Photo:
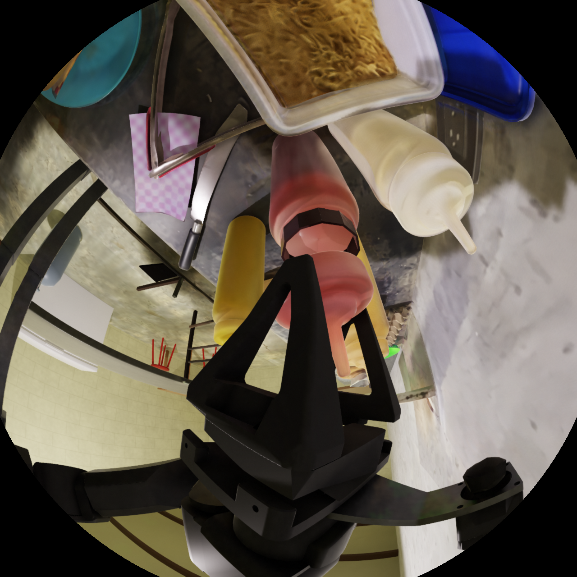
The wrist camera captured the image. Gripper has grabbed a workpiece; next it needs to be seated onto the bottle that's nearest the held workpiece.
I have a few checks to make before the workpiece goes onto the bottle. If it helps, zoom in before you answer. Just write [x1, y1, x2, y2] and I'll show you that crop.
[230, 170, 490, 430]
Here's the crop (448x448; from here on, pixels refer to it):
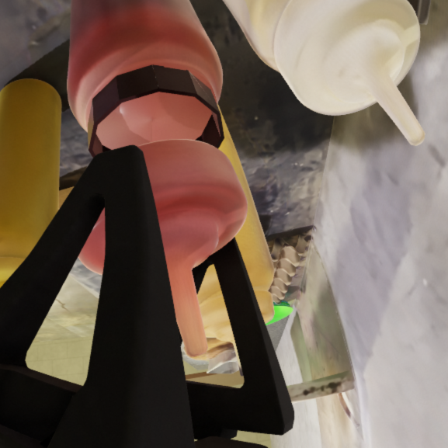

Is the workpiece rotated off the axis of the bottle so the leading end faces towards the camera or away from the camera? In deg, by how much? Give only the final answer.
away, 1 degree

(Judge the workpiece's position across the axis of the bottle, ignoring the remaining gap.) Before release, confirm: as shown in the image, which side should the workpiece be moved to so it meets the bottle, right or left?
Right

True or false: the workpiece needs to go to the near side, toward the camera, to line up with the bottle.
True

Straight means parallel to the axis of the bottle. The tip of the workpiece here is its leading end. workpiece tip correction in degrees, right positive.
7

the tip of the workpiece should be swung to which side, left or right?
right
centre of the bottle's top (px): [158, 143]
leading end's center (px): [152, 197]
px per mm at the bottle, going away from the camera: 1.9
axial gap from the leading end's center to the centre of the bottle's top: 2.14 cm
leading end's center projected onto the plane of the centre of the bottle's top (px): [144, 150]
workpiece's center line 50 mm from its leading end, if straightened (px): [172, 347]
